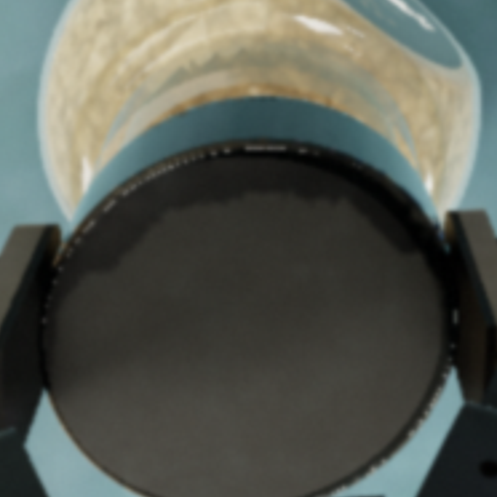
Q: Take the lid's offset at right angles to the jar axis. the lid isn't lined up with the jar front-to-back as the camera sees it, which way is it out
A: back, away from the camera
